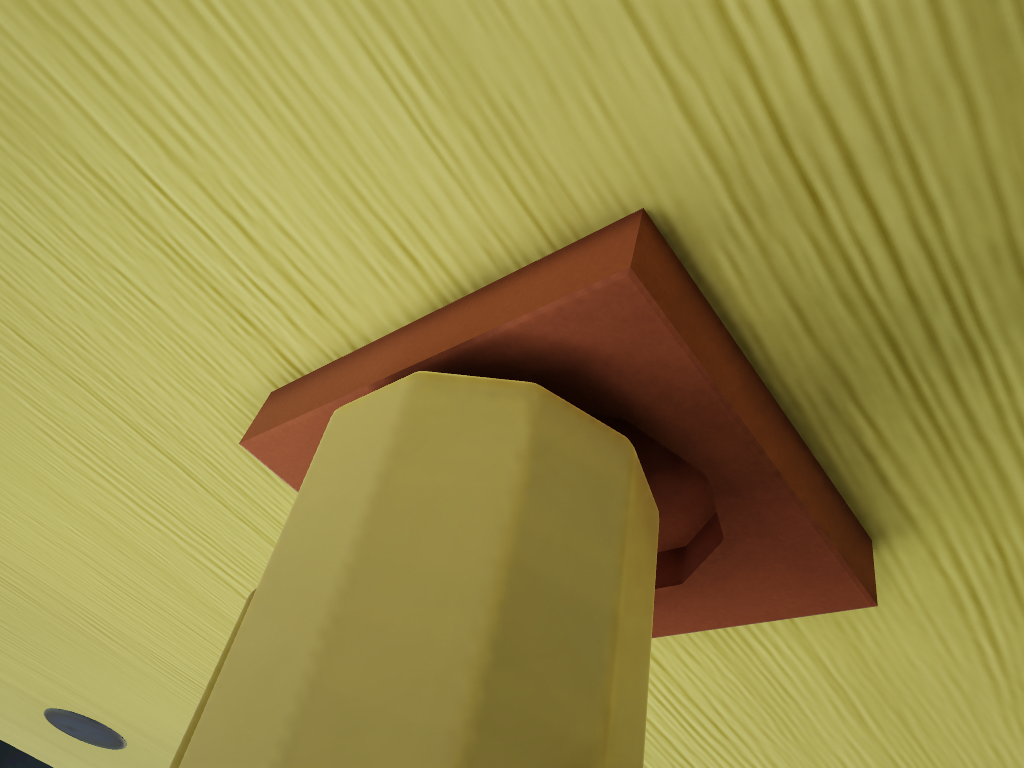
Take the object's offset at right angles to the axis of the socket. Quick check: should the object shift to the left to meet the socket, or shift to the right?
It should shift to the right.
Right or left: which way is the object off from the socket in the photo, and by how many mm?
Left, 20.8 mm
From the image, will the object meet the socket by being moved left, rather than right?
No
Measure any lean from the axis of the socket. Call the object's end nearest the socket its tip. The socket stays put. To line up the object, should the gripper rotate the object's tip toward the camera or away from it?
Rotate the tip 2° away from the camera.
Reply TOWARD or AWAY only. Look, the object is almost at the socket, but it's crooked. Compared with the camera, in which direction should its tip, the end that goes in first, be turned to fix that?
AWAY
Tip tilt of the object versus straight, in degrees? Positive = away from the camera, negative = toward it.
-2°
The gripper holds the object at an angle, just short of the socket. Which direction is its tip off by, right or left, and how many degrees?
Left, 4 degrees
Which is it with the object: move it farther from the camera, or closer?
Move it farther from the camera, 20.3 mm.
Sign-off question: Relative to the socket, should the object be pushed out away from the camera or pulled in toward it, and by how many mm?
Out away from the camera, 20.3 mm
